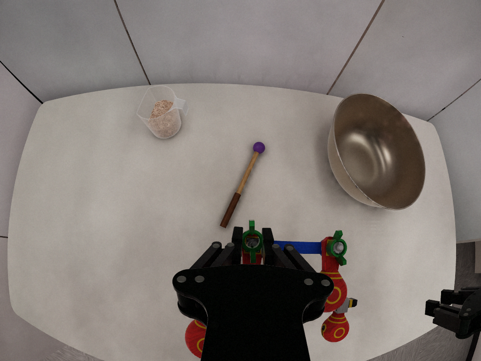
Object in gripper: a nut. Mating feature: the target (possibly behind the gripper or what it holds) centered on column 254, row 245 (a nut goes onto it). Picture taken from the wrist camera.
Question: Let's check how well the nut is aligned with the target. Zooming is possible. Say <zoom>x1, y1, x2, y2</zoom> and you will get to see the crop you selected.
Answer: <zoom>190, 200, 290, 300</zoom>
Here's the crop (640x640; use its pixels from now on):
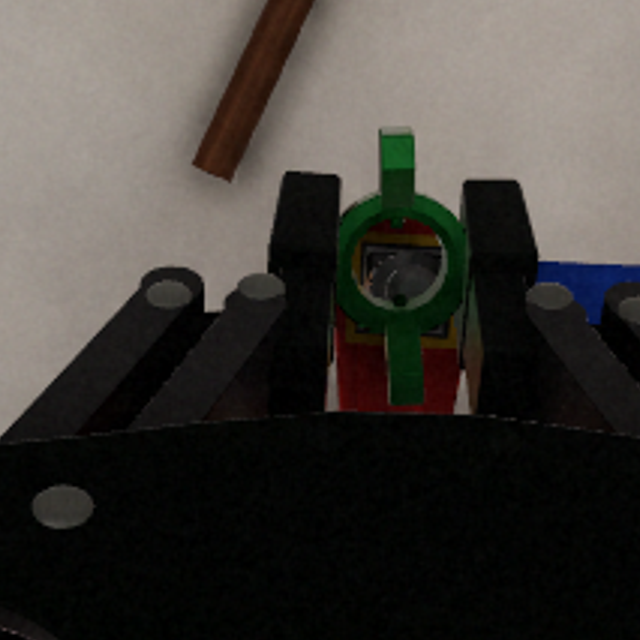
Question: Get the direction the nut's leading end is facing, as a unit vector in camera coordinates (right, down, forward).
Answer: [0.01, 0.18, 0.98]
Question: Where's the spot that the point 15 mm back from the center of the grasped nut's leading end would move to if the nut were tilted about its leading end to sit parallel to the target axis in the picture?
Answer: [410, 257]
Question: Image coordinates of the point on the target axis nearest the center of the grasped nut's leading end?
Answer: [416, 292]
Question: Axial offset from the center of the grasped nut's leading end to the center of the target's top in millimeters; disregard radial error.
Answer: Can't tell exactly when looking along the axis: probably 0 to 11 mm. A side view would help.
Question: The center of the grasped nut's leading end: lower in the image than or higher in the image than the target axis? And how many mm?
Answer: higher, 4.8 mm
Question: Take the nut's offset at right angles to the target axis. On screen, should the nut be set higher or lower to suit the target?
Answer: lower
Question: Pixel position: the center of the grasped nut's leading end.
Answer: [396, 256]
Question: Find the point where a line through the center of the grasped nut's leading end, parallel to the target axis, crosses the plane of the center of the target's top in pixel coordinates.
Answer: [395, 256]
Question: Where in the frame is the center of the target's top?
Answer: [415, 292]
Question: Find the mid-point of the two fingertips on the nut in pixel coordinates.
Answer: [397, 240]
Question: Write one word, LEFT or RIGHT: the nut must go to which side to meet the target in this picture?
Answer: RIGHT
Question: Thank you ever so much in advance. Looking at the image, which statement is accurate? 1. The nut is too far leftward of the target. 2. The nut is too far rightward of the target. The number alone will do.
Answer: 1
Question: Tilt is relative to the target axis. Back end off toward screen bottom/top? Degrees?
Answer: Toward screen bottom, 5°
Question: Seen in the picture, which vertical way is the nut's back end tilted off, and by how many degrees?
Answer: Down, 5°
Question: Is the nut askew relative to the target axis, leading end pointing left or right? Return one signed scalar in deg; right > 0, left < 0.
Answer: 4
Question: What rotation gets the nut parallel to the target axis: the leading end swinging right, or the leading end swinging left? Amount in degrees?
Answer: left, 4°
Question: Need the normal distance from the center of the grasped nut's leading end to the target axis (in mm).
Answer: 5.4 mm
